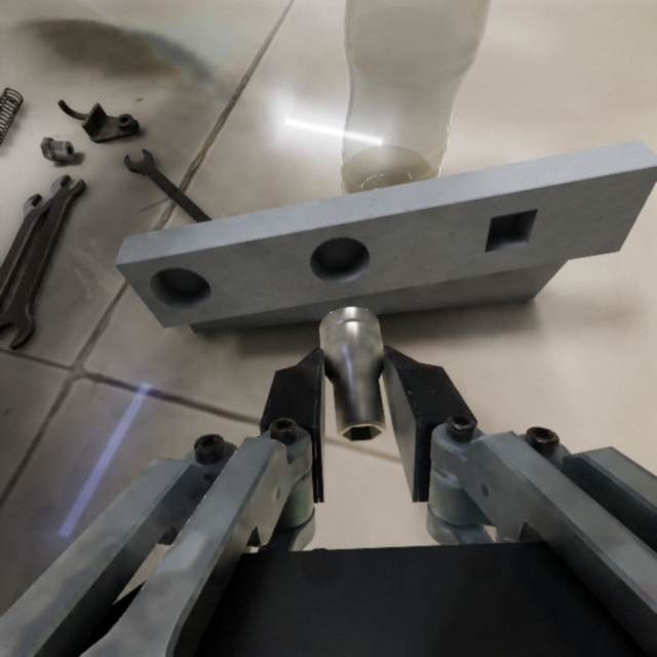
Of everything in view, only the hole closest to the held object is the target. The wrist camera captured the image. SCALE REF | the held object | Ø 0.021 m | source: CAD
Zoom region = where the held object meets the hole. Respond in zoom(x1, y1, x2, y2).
zoom(160, 170, 460, 470)
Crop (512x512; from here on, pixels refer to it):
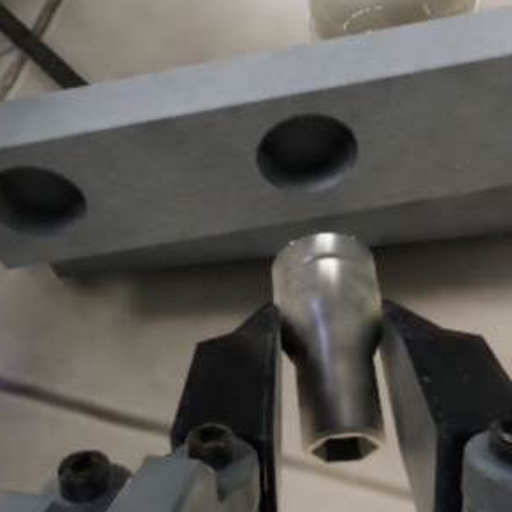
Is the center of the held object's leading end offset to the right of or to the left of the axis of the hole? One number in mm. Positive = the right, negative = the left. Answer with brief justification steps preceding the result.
Leading end at [321, 259], hole at [307, 155]
Gap along the axis ≈ 29.1 mm
Pushed straight in, it lands at [308, 166]
Its miss has a component of 0.2 px to the right
Scale that way ≈ 4.24 px/mm
Offset = 0.2 / 4.24 = 0.0 mm
Answer: 0.0
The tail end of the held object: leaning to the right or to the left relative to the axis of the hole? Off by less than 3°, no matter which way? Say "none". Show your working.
Leading end at [321, 259]
30 mm back along its center line: [337, 387]
If it were straight, that would be at [339, 384]
The difference has a component of 2.6 px to the left
At about 5.49 px/mm, that's 2.6 / 5.49 = 0.5 mm
Its tail end leans asin(0.5 / 30) = 1° that way, so its leading end points to the right
Answer: none
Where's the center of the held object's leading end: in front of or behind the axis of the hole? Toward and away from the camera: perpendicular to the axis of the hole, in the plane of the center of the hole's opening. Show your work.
Leading end at [321, 259], hole at [307, 155]
Gap along the axis ≈ 29.1 mm
Pushed straight in, it lands at [308, 166]
Its miss has a component of 11.2 px away from the viewer
Scale that way ≈ 3.2 px/mm
Offset = 11.2 / 3.2 = 3.5 mm
Answer: behind
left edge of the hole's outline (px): [256, 163]
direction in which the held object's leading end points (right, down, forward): [-0.06, -0.79, 0.61]
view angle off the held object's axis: 52°
